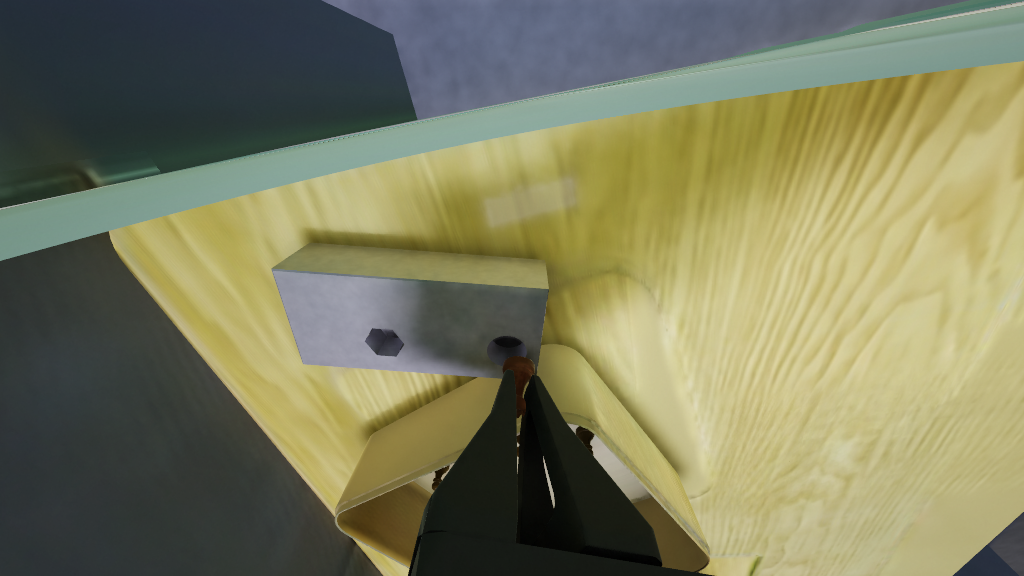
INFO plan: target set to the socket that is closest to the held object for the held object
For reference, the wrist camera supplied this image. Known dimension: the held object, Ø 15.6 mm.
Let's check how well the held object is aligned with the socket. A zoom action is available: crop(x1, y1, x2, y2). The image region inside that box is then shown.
crop(460, 320, 580, 440)
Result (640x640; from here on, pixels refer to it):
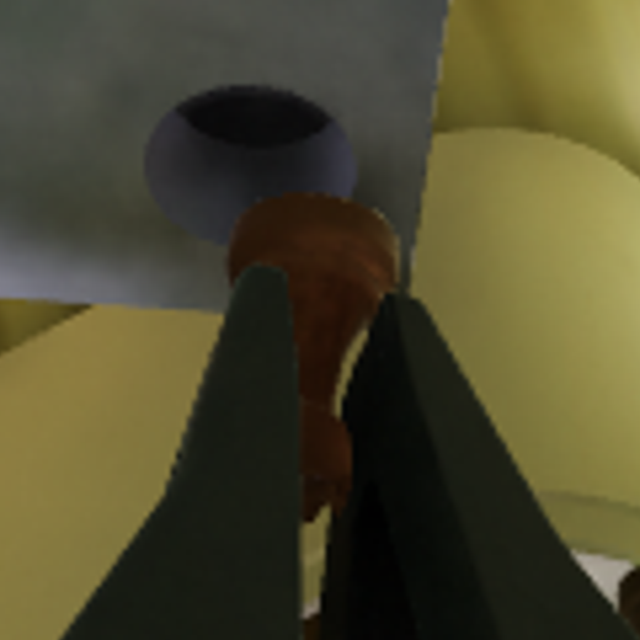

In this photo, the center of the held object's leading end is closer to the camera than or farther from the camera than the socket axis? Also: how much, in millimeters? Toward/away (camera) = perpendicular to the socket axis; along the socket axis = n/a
3.8 mm farther

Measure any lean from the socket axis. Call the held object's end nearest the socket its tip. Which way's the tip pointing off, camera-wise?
Toward the camera.

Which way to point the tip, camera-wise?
Away from the camera.

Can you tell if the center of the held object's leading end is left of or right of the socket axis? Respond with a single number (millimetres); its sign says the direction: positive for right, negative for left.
6.2

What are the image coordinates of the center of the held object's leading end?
(314, 241)

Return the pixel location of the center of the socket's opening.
(249, 169)

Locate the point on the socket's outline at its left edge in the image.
(143, 164)

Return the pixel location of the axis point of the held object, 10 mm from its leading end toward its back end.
(306, 338)

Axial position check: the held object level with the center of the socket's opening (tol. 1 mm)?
No

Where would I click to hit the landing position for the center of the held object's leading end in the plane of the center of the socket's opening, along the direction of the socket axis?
(314, 204)

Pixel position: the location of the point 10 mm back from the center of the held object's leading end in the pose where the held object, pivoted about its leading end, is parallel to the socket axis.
(312, 322)
